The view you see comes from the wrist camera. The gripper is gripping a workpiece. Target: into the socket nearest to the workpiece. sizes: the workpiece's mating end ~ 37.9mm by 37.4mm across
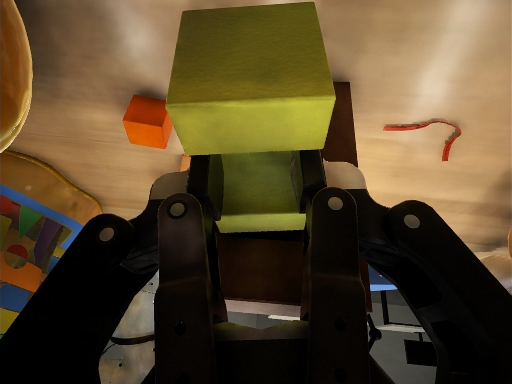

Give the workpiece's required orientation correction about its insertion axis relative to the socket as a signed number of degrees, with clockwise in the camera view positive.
6°
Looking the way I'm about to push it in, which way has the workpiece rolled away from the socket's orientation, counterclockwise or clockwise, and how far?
Counterclockwise, 6°.
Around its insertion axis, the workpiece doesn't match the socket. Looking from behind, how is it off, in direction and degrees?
Counter-clockwise by 6°
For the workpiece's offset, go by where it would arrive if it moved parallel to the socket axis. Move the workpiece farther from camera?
No
